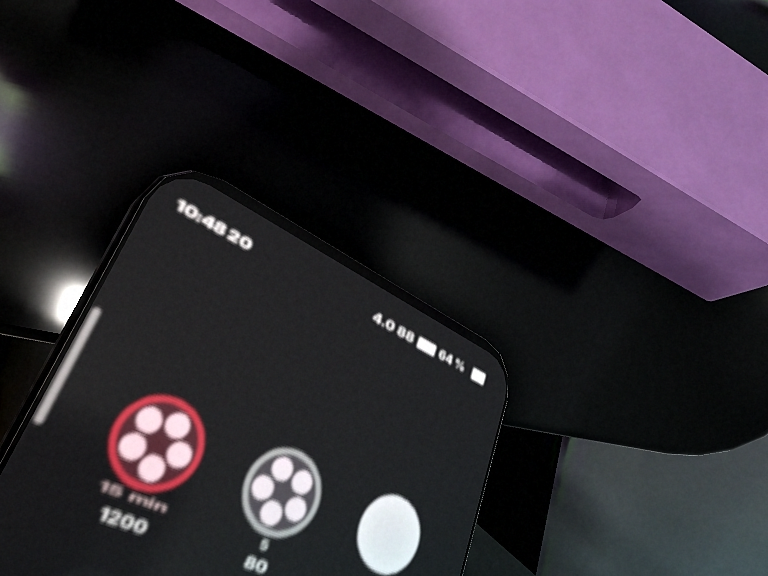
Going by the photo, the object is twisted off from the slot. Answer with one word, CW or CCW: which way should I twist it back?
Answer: CCW

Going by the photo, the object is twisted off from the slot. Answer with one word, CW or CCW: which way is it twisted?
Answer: CW

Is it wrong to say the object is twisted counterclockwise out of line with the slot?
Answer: Yes

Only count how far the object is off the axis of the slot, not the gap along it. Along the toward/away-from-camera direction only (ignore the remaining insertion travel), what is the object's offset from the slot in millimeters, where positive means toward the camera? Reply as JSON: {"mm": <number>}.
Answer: {"mm": -25.6}

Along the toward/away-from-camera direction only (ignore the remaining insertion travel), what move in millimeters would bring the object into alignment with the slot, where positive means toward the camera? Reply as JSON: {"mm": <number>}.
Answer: {"mm": 25.6}

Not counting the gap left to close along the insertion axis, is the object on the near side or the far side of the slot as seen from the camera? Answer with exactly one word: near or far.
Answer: far
